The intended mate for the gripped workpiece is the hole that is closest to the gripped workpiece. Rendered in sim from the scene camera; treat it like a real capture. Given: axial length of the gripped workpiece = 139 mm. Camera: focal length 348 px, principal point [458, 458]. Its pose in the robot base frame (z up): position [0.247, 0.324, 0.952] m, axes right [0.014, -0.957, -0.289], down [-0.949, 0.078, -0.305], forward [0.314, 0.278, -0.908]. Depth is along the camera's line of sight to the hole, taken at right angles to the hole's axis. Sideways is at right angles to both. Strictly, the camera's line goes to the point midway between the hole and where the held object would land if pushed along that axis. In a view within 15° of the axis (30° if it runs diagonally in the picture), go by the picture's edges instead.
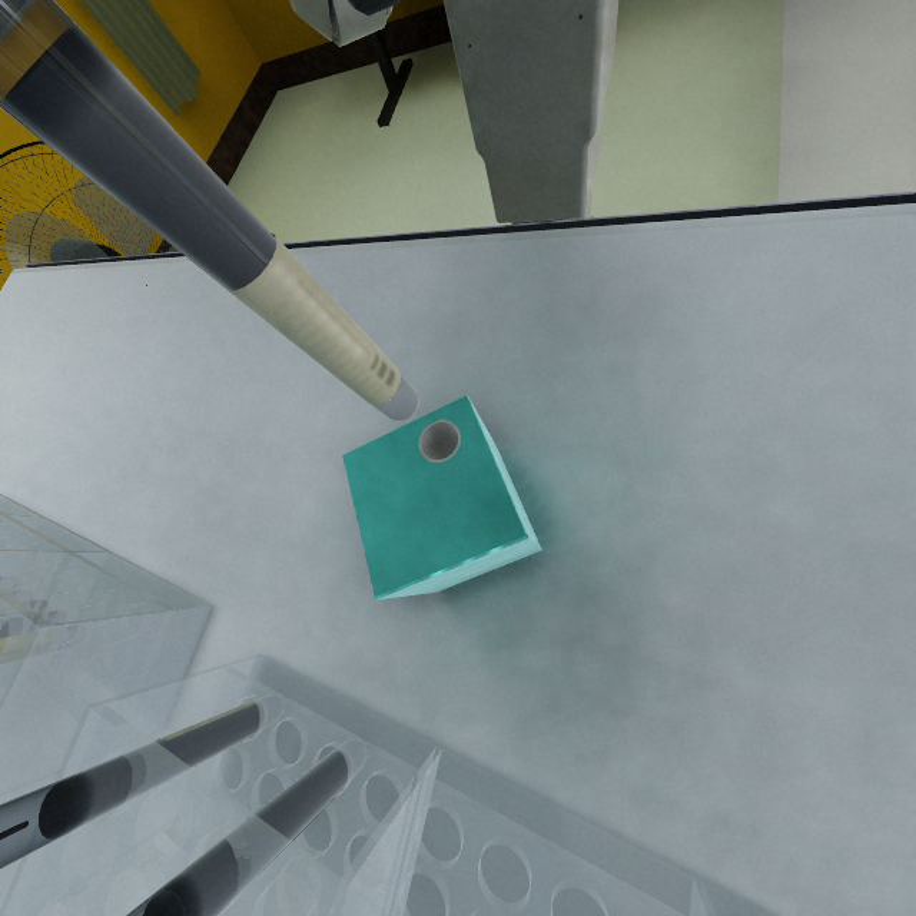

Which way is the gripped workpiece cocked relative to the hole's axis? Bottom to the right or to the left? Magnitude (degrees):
Right, 2 degrees
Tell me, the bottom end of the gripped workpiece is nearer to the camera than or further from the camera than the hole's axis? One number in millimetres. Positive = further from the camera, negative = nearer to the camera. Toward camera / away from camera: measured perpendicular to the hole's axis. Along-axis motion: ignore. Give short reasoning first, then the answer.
Bottom at [405, 407], hole at [439, 440]
Gap along the axis ≈ 11.9 mm
Pushed straight in, it lands at [423, 425]
Its miss has a component of 21.4 px further from the camera
Scale that way ≈ 3.16 px/mm
Offset = 21.4 / 3.16 = 6.8 mm
Answer: +6.8
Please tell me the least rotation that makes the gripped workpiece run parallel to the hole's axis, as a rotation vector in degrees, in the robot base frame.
[5, -2, 0]
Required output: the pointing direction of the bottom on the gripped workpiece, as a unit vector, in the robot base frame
[-0.04, -0.08, -1.00]
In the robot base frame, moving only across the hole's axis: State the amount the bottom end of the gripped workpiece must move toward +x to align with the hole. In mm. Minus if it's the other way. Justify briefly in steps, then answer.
Move to the right ≈ 0.2 mm, along [0.67, -0.74, 0.00]
Move further from the camera ≈ -6.8 mm, along [0.74, 0.67, 0.00]
x: 0.2 × 0.67 + -6.8 × 0.74 = -4.9 mm
Answer: -4.9
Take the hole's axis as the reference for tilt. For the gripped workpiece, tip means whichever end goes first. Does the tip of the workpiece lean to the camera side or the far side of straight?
It leans to the camera side, by 5°.
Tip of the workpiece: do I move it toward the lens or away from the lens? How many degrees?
Away from the lens, 5°
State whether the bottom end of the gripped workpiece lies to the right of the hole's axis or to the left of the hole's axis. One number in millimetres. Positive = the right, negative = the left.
-0.2
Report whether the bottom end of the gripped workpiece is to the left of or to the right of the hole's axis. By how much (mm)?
Left, 0.2 mm
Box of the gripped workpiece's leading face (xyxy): [389, 390, 421, 423]
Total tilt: 5 degrees
